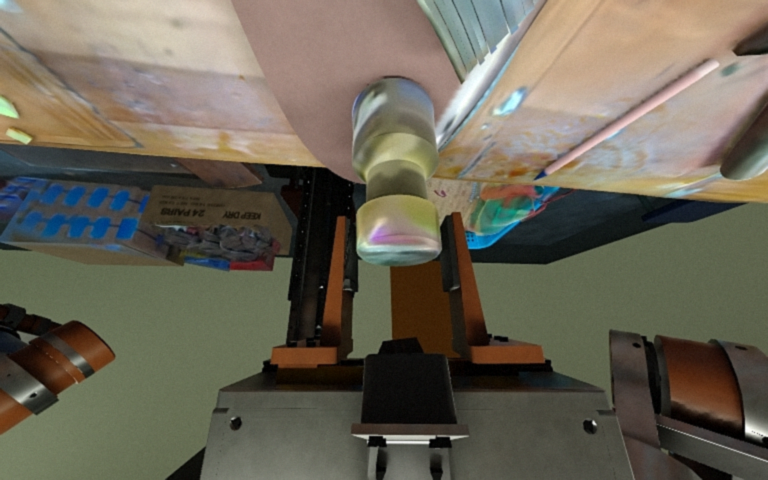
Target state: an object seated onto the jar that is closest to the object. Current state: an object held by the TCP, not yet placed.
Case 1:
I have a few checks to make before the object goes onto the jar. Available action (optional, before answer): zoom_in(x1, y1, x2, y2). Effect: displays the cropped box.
zoom_in(330, 160, 450, 280)
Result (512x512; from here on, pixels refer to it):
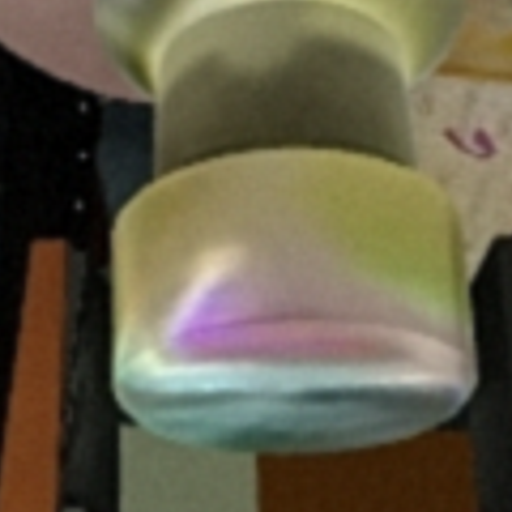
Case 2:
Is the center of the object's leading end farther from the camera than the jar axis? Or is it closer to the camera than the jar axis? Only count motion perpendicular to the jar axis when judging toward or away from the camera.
closer
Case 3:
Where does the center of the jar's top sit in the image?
(287, 208)
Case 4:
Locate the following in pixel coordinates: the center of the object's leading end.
(287, 247)
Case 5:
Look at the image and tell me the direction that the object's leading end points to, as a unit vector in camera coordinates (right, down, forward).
[-0.01, -0.93, 0.37]
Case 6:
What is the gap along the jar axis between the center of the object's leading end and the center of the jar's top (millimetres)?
9
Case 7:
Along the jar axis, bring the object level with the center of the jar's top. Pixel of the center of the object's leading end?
(284, 189)
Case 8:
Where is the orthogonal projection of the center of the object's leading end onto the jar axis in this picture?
(290, 265)
